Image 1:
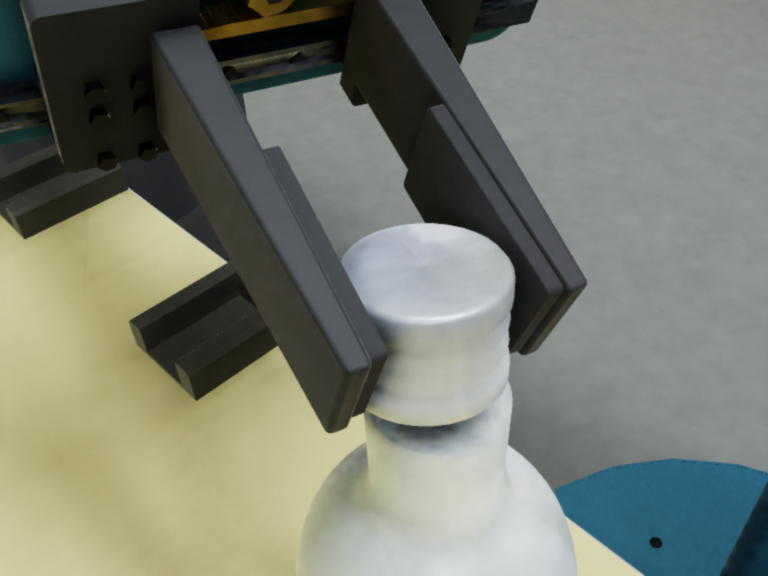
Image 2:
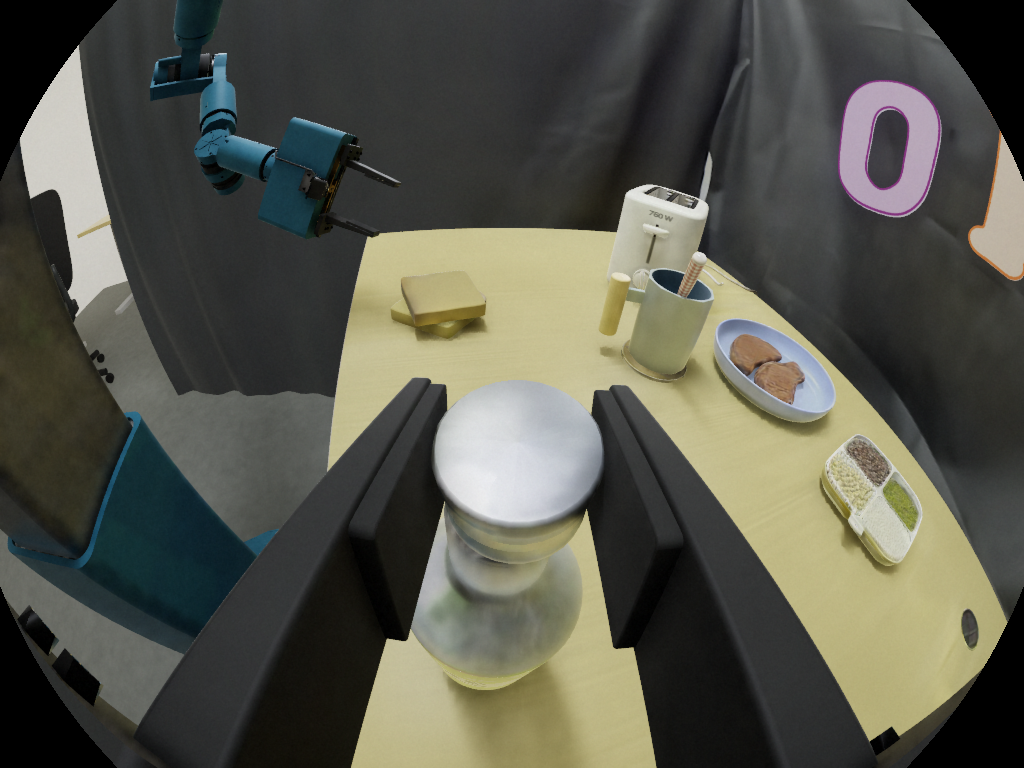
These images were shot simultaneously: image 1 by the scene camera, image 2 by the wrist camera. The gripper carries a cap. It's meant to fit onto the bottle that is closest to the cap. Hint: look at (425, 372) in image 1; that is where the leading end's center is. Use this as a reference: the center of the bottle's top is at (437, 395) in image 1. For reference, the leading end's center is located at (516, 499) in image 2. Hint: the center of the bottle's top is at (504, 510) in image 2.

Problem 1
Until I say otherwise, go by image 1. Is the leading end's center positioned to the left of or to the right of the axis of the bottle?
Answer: left
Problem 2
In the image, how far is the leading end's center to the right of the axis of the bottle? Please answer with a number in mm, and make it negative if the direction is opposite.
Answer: -2.1
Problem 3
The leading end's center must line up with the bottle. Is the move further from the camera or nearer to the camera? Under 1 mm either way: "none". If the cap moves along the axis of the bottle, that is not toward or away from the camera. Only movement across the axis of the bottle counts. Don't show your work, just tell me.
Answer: none
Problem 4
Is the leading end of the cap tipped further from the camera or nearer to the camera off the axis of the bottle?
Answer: nearer
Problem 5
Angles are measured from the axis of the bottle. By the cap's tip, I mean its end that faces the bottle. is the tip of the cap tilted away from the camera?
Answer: no
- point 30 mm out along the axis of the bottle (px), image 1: (438, 270)
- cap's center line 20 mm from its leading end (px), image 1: (424, 277)
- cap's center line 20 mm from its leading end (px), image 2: (518, 450)
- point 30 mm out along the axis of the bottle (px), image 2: (517, 420)
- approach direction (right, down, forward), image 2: [-0.09, 0.75, 0.66]
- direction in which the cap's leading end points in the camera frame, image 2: [-0.01, 0.66, 0.75]
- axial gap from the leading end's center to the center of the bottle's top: 6.6 mm
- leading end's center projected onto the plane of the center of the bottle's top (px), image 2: (513, 514)
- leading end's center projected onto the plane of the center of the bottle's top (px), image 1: (425, 396)
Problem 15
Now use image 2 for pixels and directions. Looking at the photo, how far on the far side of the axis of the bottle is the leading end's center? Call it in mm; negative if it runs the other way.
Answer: -0.5
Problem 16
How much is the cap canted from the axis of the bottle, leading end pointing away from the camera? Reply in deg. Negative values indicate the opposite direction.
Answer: +8
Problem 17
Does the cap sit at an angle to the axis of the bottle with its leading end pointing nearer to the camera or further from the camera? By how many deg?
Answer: further, 8 deg
